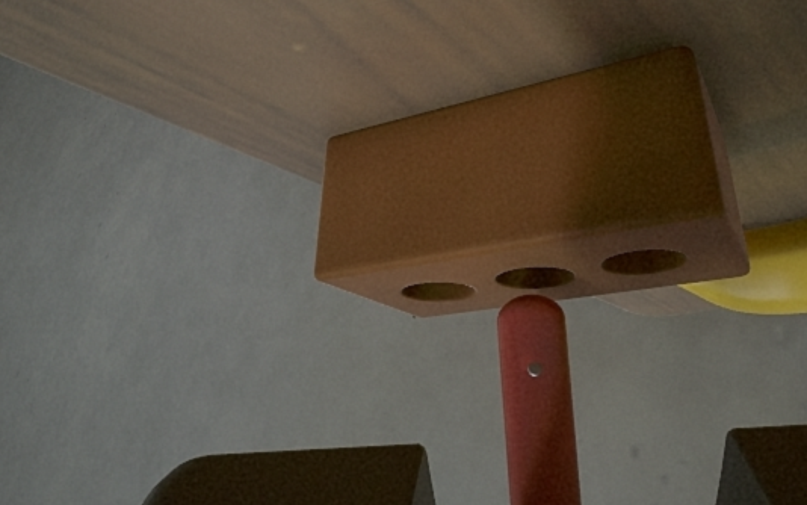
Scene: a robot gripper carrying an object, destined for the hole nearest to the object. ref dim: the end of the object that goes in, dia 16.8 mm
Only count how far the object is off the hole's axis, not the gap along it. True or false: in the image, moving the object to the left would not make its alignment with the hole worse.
False

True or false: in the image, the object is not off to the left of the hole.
False
